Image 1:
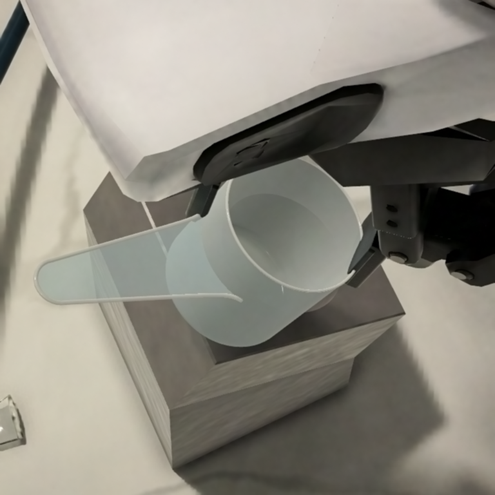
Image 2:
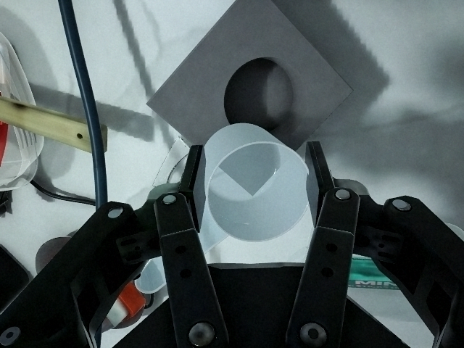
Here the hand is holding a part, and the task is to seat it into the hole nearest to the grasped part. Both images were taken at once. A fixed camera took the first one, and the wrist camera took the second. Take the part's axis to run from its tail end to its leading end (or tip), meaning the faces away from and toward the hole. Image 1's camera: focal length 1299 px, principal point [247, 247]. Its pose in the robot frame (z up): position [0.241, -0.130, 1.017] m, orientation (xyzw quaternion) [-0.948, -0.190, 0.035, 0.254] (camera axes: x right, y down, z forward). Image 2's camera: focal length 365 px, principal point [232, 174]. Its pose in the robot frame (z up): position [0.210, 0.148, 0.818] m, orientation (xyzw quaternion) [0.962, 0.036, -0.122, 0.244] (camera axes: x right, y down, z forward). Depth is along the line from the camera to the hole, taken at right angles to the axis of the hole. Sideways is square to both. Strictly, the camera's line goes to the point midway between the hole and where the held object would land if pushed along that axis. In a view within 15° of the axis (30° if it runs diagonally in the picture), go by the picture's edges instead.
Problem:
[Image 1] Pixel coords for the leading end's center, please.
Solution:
[225, 285]
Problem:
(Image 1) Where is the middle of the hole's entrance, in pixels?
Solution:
[283, 251]
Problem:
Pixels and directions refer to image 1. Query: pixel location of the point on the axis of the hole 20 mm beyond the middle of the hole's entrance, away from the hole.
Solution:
[310, 223]
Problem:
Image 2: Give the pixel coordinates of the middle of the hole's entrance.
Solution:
[266, 101]
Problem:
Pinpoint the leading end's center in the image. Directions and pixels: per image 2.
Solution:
[240, 162]
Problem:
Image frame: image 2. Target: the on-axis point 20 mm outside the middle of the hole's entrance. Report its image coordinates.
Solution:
[274, 105]
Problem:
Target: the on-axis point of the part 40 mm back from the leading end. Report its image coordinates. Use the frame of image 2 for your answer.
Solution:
[256, 188]
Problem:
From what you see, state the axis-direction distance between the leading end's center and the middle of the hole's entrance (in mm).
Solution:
8 mm
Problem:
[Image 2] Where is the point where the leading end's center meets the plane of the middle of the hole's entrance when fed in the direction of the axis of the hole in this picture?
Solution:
[238, 158]
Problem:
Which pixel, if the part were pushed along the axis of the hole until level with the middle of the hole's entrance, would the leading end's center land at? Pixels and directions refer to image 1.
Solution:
[215, 296]
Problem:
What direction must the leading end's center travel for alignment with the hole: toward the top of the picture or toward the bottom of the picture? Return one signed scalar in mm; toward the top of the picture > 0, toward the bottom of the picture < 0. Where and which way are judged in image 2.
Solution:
+32
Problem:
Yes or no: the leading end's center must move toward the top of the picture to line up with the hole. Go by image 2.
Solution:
yes
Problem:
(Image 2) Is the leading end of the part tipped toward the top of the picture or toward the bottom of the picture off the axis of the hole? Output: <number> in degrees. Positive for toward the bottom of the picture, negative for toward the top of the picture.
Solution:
-2
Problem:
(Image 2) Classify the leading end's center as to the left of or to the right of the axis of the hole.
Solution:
left
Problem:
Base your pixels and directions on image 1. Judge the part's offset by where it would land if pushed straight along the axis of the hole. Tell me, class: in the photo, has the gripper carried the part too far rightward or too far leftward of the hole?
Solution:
It has carried it too far leftward.
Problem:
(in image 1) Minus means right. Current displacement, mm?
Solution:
6 mm
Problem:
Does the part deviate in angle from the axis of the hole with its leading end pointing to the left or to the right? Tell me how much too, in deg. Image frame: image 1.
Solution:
left, 3°
